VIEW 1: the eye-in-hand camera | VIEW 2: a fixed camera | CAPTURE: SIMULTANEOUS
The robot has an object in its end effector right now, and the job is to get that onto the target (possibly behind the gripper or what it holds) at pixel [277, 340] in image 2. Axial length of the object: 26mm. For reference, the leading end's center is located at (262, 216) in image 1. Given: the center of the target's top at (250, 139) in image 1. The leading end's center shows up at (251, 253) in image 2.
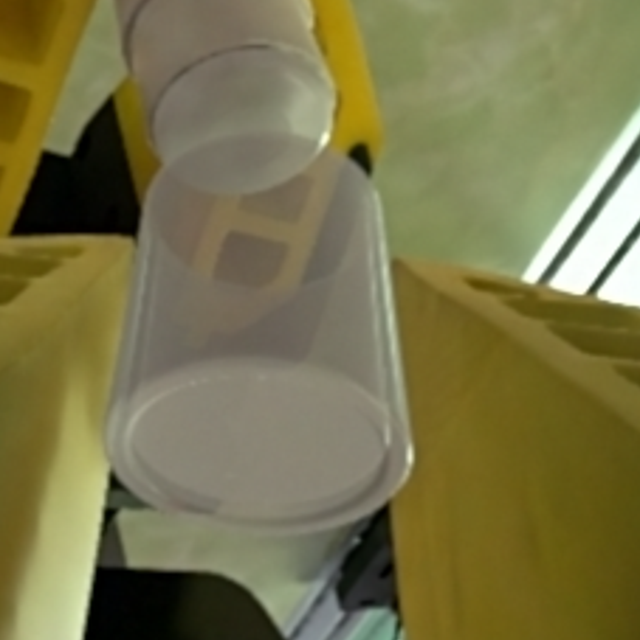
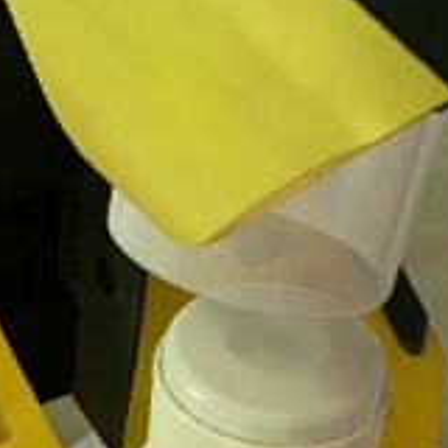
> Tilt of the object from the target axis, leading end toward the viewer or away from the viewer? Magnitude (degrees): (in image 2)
14° toward
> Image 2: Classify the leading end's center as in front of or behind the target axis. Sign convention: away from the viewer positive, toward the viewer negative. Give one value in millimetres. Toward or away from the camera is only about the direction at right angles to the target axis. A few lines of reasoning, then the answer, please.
Image 2: leading end at (251, 253), target at (277, 340)
Image 1: leading end at (262, 216), target at (250, 139)
Let g be the gap along the axis, d the offset away from image 2's camera, and s the offset to the right in image 2
s ≈ -3.3 mm
In image 2 it looks 7.1 mm out along the axis: 0.78 g + 0.62 d + 0.01 s = 7.1
In image 1 it looks -1.4 mm across the axis (right is positive): -1.0 d - 0.08 s = -1.4
Solving: g = 7.8 mm, d = 1.7 mm
So: 1.7
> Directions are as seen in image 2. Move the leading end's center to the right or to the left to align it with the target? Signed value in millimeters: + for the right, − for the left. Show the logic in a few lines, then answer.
Leading end at (251, 253), target at (277, 340)
Gap along the axis ≈ 7.9 mm
Pushed straight on, it lands at (243, 324)
Its miss has a component of 35.3 px to the left
Scale that way ≈ 10.84 px/mm
Offset = 35.3 / 10.84 = 3.3 mm
So: 3.3
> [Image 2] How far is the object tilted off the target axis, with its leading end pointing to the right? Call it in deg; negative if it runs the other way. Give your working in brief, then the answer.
Leading end at (251, 253)
10 mm back along its center line: (279, 143)
If it were straight, that would be at (263, 152)
The difference has a component of 14.5 px to the right
At about 12.09 px/mm, that's 14.5 / 12.09 = 1.2 mm
Its rear end leans asin(1.2 / 10) = 7° that way, so its leading end points to the left
So: -7
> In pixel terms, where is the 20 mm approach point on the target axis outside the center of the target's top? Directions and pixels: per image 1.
(300, 289)
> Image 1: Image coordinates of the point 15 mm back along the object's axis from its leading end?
(258, 339)
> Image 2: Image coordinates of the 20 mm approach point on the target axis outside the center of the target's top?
(304, 145)
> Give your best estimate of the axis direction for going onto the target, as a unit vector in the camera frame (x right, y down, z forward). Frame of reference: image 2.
[-0.13, 0.68, 0.72]
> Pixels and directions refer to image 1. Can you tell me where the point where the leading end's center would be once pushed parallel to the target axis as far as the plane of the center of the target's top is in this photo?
(245, 162)
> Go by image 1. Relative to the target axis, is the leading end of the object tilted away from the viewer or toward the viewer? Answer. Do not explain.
Away
